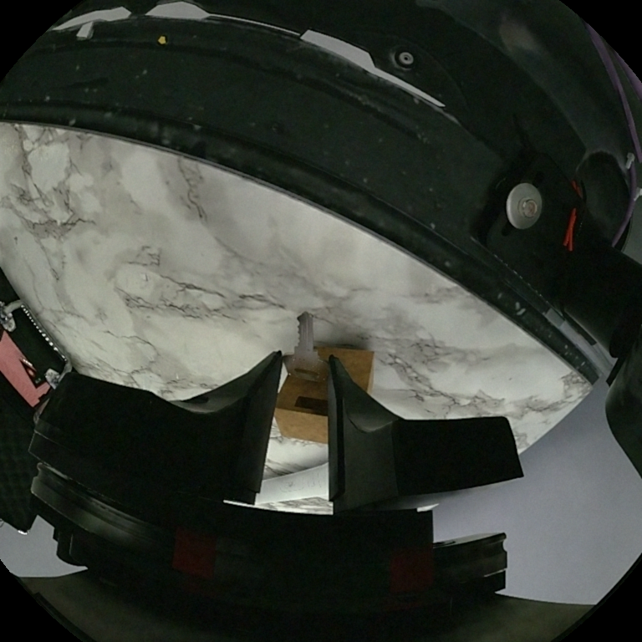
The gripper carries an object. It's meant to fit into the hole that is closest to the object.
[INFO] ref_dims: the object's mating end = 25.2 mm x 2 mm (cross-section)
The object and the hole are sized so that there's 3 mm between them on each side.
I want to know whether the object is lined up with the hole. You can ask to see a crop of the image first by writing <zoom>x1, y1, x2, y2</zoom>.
<zoom>210, 270, 410, 470</zoom>
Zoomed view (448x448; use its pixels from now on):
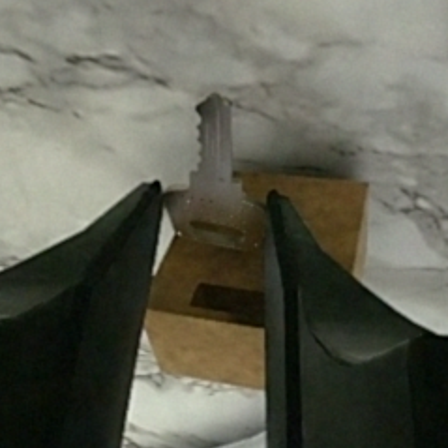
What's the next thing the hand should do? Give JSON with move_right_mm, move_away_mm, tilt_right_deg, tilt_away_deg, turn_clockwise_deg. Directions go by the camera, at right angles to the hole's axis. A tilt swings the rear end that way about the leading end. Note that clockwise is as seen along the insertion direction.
{"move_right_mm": 6.4, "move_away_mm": -16.1, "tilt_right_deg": -6, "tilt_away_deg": 12, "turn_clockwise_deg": 2}
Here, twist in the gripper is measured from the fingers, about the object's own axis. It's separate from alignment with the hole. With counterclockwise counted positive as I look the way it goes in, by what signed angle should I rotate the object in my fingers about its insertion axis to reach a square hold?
9°
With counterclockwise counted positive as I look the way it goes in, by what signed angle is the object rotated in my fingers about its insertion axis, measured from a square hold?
-9°
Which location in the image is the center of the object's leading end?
[216, 242]
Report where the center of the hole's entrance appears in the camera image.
[253, 303]
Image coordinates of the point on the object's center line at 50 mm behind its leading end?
[213, 99]
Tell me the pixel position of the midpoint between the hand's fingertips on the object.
[216, 181]
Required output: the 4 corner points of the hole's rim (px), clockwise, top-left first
[198, 282], [318, 298], [312, 324], [188, 306]
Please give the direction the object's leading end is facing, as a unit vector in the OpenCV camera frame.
[-0.03, 0.71, 0.70]
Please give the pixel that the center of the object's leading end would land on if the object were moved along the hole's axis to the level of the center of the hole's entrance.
[220, 260]
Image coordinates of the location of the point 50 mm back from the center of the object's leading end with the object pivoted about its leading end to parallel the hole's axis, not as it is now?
[185, 72]
